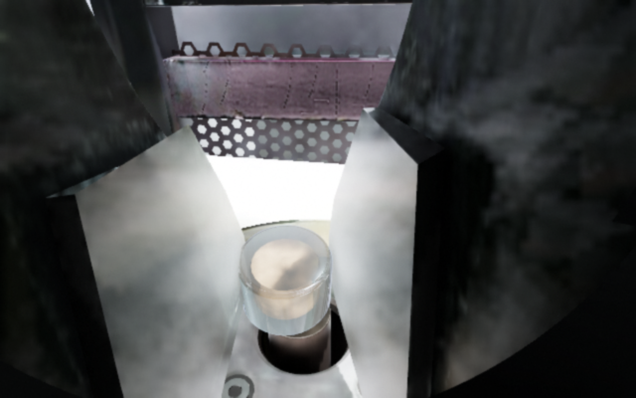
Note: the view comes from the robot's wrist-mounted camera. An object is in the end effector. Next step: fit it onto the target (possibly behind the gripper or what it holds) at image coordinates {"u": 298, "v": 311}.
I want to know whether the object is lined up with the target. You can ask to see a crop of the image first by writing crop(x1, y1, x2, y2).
crop(210, 230, 370, 390)
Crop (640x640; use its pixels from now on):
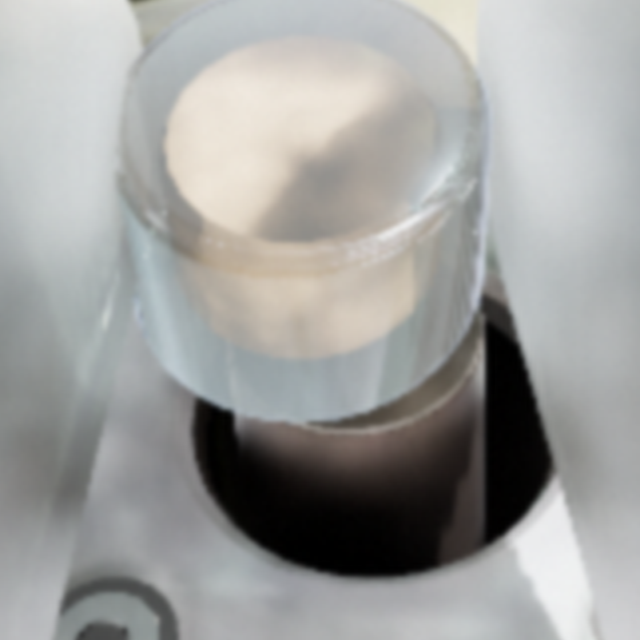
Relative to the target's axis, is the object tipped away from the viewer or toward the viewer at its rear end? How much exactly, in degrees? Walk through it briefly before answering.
If it were straight, the object would be seen about 46° from end-on
It's seen about 36° from end-on
Its rear end leans 46 - 36 = 10° toward the viewer, so its bottom points away from the viewer
Answer: 10° toward
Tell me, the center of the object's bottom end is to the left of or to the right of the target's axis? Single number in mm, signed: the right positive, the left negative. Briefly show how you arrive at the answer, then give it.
Bottom at (309, 266), target at (356, 325)
Gap along the axis ≈ 4.3 mm
Pushed straight on, it lands at (312, 309)
Its miss has a component of 42.2 px to the left
Scale that way ≈ 13.98 px/mm
Offset = 42.2 / 13.98 = 3.0 mm
Answer: -3.0
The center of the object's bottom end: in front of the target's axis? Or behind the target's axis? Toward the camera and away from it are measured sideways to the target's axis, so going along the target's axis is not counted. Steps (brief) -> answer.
Bottom at (309, 266), target at (356, 325)
Gap along the axis ≈ 4.3 mm
Pushed straight on, it lands at (312, 309)
Its miss has a component of 19.7 px away from the viewer
Scale that way ≈ 10.52 px/mm
Offset = 19.7 / 10.52 = 1.9 mm
Answer: Behind
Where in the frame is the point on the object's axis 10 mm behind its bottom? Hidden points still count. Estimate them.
(303, 175)
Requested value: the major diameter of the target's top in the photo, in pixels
261
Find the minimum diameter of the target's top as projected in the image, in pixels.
196
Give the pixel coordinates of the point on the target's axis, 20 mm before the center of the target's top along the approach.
(344, 103)
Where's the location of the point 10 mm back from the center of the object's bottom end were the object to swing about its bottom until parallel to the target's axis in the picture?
(301, 157)
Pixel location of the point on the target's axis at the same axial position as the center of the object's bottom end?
(353, 281)
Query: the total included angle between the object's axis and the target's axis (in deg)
10
